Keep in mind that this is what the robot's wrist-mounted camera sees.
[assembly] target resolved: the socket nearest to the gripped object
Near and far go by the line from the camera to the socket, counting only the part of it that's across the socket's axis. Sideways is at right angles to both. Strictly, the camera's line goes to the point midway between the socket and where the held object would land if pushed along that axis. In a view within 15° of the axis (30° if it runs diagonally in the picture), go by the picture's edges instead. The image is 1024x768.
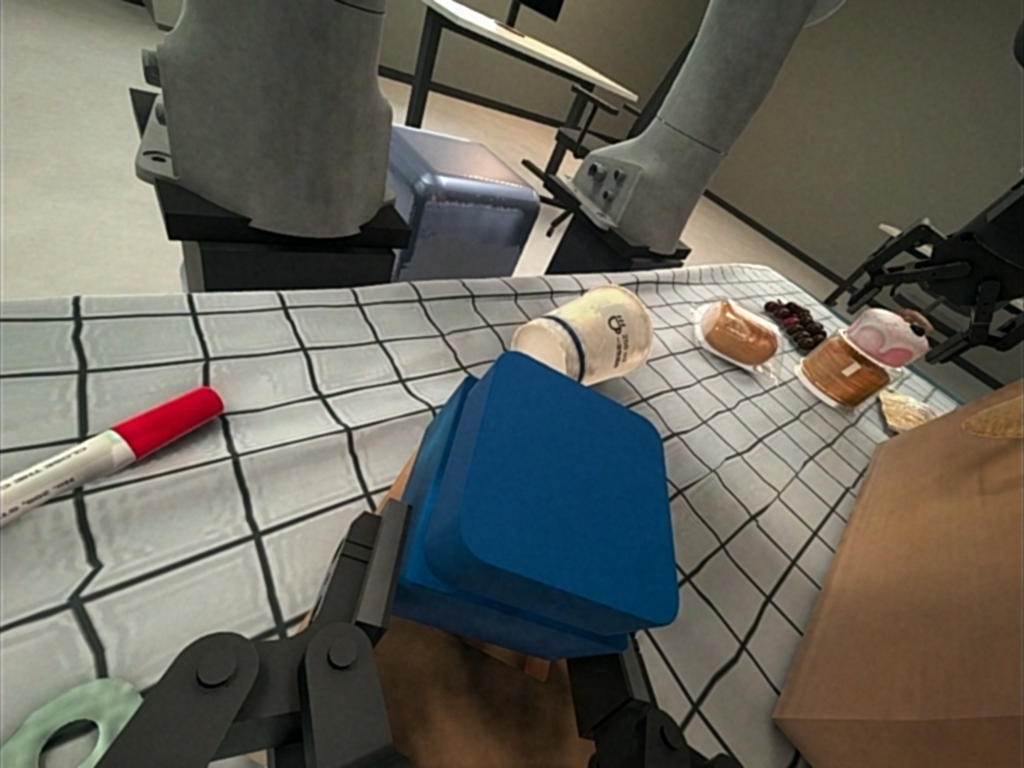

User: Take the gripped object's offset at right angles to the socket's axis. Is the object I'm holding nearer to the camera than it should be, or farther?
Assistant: It's nearer than it should be.
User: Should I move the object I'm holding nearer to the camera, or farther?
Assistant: I should move it farther.
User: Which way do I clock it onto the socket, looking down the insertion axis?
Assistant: Clockwise
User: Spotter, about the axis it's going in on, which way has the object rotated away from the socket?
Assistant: Counterclockwise
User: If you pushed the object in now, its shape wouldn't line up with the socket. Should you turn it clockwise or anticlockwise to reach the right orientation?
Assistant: Turn it clockwise.
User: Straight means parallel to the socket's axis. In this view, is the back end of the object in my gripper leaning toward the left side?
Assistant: No
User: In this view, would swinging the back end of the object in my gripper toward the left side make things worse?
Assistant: No
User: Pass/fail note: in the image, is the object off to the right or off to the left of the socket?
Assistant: Off to the left
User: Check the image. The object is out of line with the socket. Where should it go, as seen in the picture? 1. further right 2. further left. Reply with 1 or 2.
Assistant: 1
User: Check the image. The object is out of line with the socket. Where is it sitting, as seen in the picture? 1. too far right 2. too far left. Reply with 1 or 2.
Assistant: 2
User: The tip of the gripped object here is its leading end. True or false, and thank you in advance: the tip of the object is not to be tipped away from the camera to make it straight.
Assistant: True
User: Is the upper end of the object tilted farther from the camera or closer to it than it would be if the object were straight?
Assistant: closer
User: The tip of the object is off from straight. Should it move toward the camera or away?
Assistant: toward
